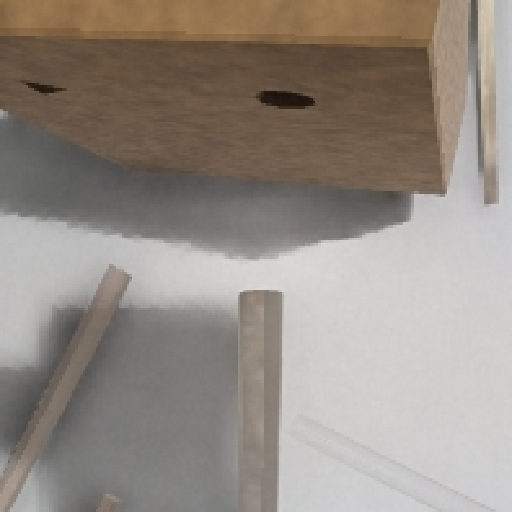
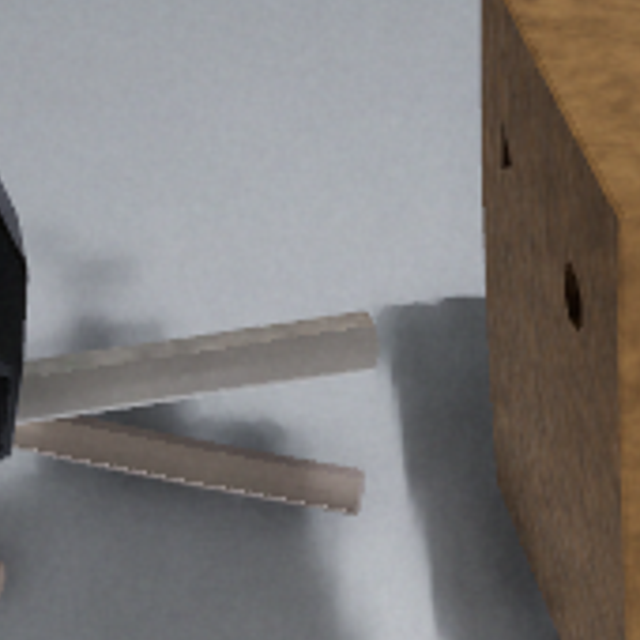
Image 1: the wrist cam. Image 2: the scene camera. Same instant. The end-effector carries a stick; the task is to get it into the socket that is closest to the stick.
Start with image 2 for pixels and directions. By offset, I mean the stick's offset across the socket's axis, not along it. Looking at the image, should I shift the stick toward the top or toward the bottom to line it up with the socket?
Shift it toward the top of the image.

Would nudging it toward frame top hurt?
No

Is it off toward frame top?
No

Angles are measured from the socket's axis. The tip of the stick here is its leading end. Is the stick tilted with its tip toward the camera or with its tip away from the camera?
It's tilted 12° with its tip away from the camera.

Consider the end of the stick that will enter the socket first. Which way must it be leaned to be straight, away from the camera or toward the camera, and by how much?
Toward the camera, 12°

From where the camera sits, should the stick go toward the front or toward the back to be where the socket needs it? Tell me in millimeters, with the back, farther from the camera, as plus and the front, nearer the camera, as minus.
-1 mm

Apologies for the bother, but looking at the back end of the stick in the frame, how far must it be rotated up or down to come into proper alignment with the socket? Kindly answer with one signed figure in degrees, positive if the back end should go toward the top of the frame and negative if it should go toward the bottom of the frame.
-3°

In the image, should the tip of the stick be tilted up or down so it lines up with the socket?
up

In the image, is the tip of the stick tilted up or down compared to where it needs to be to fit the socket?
down
